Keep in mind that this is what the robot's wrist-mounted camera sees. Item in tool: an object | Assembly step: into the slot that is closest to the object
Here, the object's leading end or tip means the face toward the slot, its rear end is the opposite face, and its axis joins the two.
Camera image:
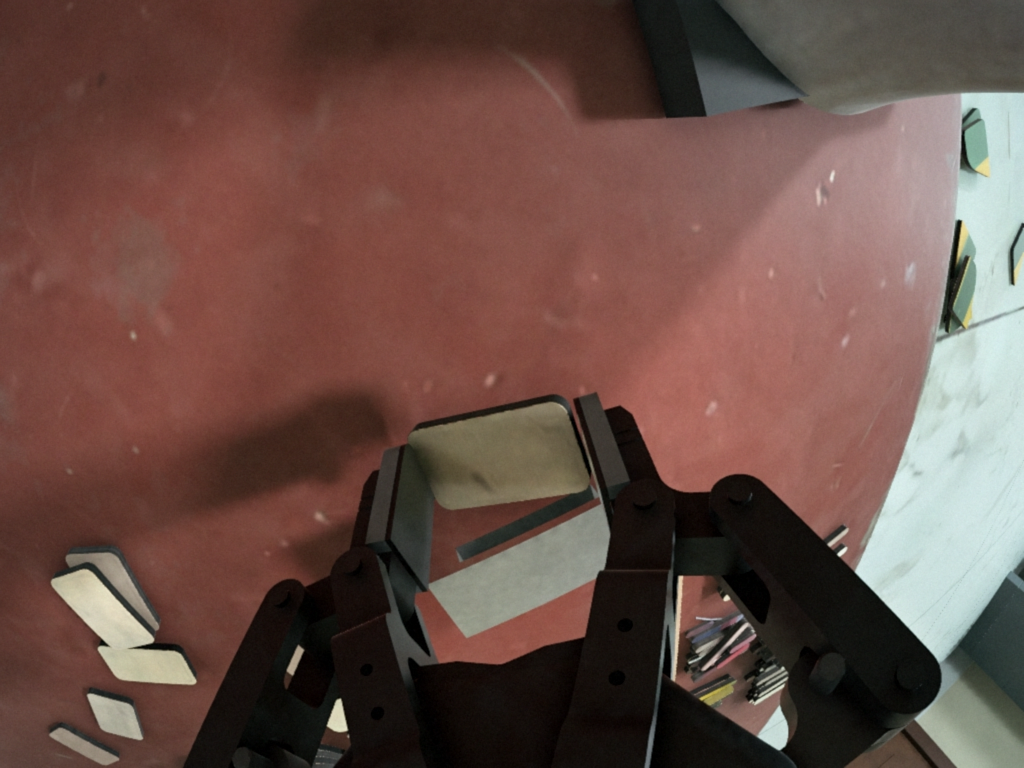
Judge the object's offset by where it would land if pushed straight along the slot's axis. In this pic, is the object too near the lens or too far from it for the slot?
Too near

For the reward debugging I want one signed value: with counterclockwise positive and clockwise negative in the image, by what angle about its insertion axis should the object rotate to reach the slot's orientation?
29°

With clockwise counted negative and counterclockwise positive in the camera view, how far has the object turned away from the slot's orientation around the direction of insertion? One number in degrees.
-29°

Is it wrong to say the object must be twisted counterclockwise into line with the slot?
No

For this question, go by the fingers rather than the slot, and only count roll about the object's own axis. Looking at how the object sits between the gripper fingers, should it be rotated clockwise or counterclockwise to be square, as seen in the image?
Counterclockwise

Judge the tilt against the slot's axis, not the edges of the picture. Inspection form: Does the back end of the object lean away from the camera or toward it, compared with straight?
The back end leans 9° away from the camera.
